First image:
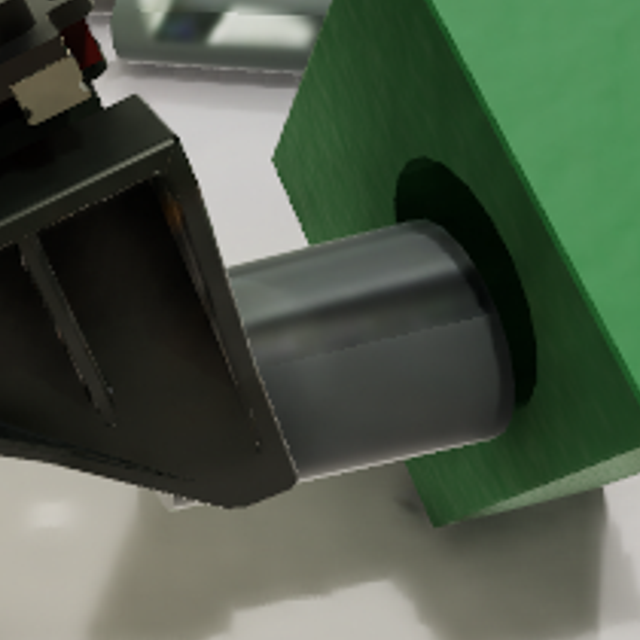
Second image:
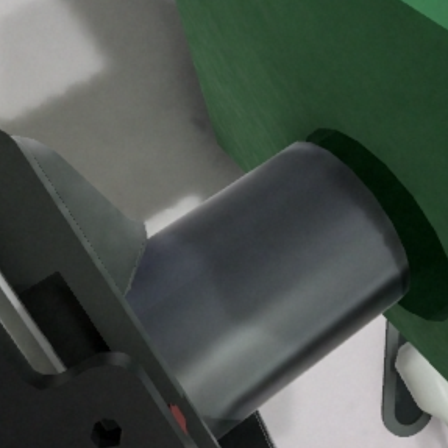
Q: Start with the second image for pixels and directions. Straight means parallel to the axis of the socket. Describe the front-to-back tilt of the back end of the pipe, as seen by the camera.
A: Leaning toward the camera

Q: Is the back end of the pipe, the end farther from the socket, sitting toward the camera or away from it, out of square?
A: Toward the camera

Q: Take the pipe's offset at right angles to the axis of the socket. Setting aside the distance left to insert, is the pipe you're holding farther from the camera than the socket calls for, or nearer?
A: Farther

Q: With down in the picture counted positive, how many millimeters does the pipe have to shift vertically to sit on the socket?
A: 4.4 mm

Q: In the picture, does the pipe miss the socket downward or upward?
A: It misses upward in the picture.

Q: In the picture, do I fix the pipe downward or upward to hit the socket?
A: Fix it downward in the picture.
